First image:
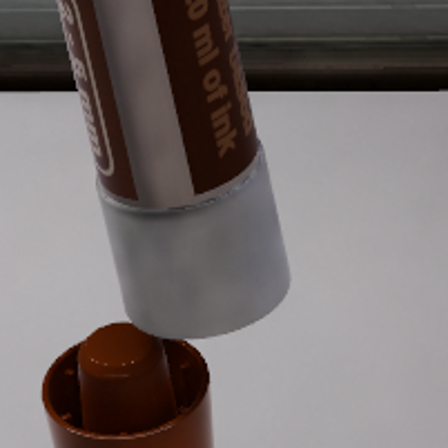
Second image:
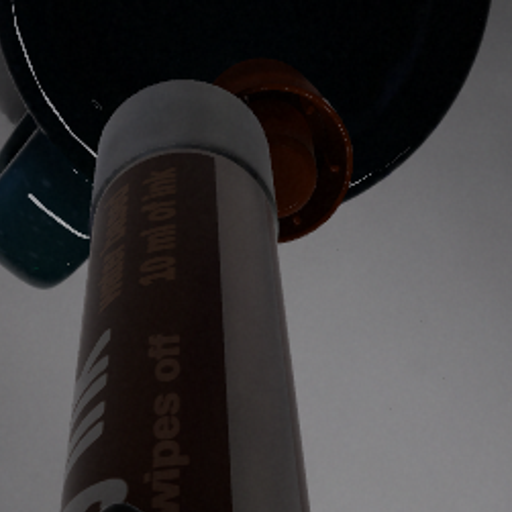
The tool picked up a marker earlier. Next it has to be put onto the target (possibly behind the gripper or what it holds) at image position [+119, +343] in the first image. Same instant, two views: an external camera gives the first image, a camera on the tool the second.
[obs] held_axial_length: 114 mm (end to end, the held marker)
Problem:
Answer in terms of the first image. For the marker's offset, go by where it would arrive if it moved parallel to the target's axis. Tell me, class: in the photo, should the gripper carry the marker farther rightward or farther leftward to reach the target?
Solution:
It should carry it farther leftward.
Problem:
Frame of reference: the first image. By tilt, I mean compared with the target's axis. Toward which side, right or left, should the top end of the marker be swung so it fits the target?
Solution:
right
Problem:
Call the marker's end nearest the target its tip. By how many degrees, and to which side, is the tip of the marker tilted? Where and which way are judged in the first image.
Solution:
4.3° to the right
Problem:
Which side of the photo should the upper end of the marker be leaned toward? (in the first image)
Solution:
The right.
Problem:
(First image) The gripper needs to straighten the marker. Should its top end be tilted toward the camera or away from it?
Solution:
toward
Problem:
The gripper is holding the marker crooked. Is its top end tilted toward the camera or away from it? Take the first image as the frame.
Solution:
away
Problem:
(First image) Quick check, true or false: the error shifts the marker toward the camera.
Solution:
False
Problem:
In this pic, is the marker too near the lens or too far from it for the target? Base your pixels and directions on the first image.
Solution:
Too far
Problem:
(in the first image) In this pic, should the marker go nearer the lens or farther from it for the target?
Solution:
Nearer
